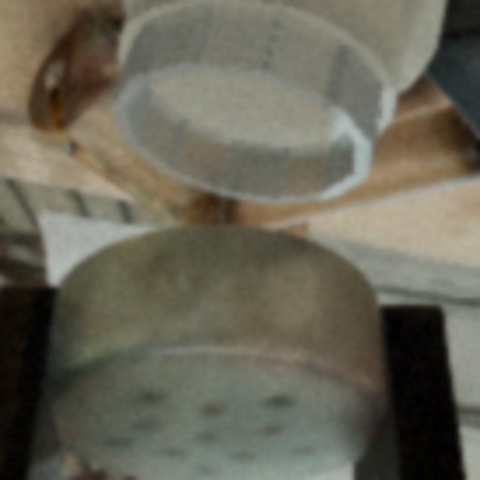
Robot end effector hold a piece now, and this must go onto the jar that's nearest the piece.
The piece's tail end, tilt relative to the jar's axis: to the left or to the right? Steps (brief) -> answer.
Leading end at (212, 318)
10 mm back along its center line: (210, 389)
If it were straight, that would be at (193, 394)
The difference has a component of 15.3 px to the right
At about 8.21 px/mm, that's 15.3 / 8.21 = 1.9 mm
Its tail end leans asin(1.9 / 10) = 11° that way, so its leading end points to the left
Final answer: right
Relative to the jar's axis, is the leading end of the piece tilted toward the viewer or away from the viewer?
away
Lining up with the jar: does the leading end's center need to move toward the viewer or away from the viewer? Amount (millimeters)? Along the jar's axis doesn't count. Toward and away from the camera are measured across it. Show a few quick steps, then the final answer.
Leading end at (212, 318), jar at (238, 143)
Gap along the axis ≈ 24.7 mm
Pushed straight on, it lands at (256, 145)
Its miss has a component of 2.0 px toward the viewer
Scale that way ≈ 3.62 px/mm
Offset = 2.0 / 3.62 = 0.6 mm
Final answer: away, 0.6 mm
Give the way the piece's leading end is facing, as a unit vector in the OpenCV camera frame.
[0.06, -0.86, 0.50]
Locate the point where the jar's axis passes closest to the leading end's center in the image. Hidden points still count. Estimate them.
(194, 315)
